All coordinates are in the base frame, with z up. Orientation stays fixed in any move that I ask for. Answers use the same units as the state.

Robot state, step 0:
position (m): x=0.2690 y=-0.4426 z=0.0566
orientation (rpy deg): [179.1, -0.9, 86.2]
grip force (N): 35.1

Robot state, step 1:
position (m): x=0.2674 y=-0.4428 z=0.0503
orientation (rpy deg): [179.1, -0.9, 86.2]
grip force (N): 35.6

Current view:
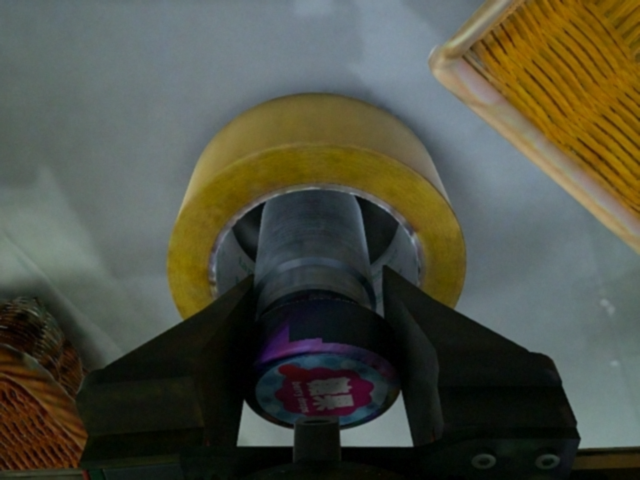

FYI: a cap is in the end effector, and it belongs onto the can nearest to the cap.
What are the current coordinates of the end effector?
x=0.2674 y=-0.4428 z=0.0503

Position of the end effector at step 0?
x=0.2690 y=-0.4426 z=0.0566

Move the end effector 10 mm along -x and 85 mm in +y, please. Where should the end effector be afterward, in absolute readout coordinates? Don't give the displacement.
x=0.2574 y=-0.3578 z=0.0503

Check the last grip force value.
35.6 N

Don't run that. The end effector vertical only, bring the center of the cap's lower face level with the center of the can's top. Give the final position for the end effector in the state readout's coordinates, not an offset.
x=0.2674 y=-0.4428 z=0.0449
